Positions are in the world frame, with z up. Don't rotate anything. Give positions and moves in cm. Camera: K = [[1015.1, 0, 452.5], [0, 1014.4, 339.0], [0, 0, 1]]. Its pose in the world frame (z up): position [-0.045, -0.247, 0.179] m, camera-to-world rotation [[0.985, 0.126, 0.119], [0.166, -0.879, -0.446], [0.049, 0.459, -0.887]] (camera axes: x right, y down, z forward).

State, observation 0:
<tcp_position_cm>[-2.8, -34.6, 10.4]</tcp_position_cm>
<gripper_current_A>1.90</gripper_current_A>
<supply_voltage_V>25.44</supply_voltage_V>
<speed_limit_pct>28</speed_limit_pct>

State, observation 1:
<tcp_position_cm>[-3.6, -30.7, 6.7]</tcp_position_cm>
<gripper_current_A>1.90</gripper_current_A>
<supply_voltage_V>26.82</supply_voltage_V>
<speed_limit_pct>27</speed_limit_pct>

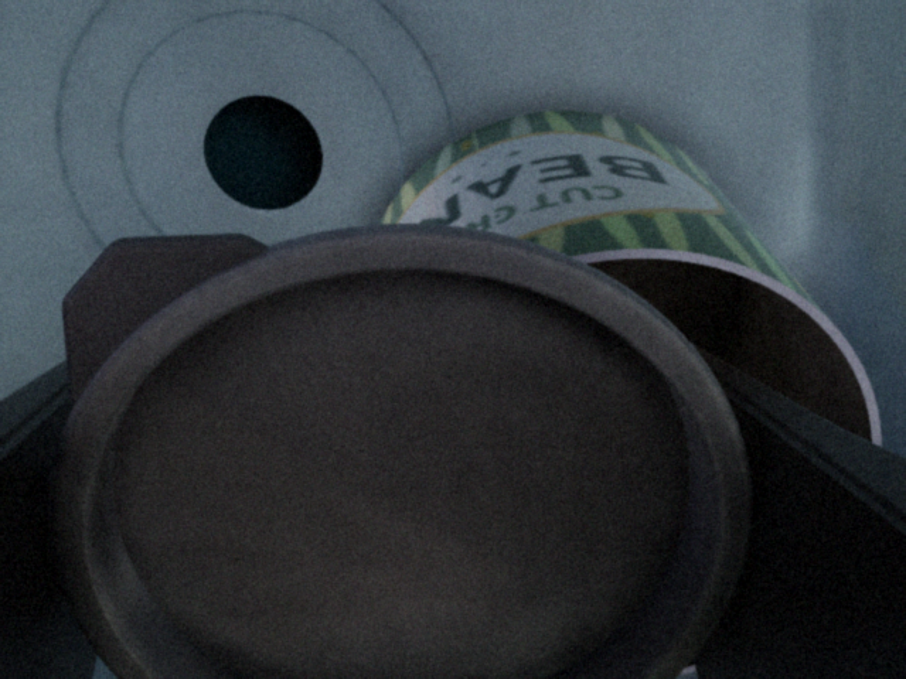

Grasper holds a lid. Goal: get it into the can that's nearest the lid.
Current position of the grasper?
[-3.6, -30.7, 6.7]

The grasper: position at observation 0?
[-2.8, -34.6, 10.4]

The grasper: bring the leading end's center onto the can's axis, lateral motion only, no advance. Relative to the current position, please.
[2.5, -0.4, 0.0]

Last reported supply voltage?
26.82 V

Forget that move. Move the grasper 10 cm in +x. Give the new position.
[6.4, -30.7, 6.7]
